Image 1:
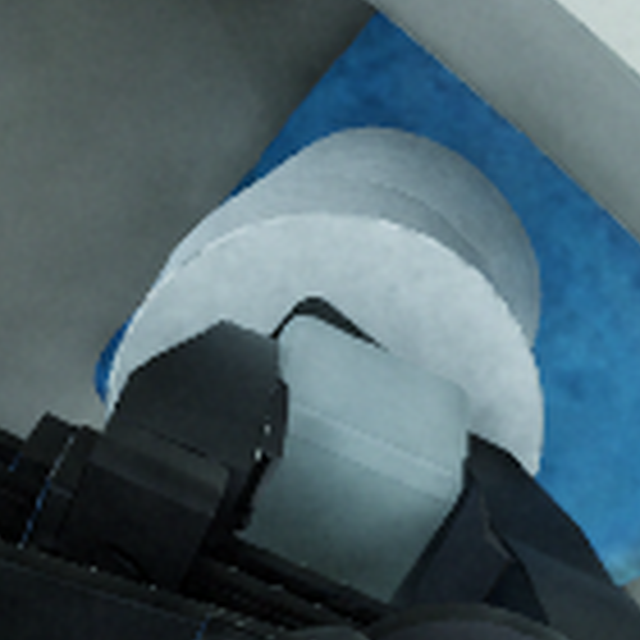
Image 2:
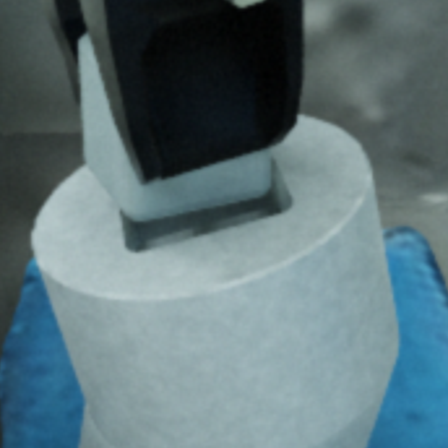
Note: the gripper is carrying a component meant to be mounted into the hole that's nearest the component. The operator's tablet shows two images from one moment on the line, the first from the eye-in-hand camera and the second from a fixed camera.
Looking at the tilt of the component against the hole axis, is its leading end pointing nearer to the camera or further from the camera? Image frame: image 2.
Nearer
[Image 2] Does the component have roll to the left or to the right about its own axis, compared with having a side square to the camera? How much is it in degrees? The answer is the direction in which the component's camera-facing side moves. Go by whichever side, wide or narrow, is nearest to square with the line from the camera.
Right, 21 deg
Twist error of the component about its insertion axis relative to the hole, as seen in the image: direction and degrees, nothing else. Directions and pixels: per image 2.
counterclockwise 15°
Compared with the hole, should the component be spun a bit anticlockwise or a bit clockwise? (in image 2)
clockwise
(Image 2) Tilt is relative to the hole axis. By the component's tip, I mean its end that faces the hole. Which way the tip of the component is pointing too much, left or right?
It points too much to the left.
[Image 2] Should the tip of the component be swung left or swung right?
It should be swung right.
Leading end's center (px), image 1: (344, 422)
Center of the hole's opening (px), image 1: (324, 433)
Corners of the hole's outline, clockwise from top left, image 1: (310, 287), (473, 421), (337, 568), (176, 446)
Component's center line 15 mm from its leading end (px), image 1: (332, 486)
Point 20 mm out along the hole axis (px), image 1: (323, 493)
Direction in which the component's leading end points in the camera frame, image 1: [0.05, -0.55, 0.83]
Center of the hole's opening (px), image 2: (200, 191)
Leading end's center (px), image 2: (176, 182)
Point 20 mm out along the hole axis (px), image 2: (173, 85)
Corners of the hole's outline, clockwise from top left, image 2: (114, 175), (264, 135), (296, 209), (126, 256)
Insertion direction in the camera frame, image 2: [0.17, 0.88, 0.45]
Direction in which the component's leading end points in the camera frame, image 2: [-0.03, 0.92, 0.38]
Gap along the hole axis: 2.6 mm
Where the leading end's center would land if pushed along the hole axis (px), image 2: (179, 195)
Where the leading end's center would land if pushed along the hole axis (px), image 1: (344, 415)
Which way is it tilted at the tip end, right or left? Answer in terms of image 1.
right
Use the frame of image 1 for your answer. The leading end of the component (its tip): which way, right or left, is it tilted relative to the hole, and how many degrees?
Right, 6°
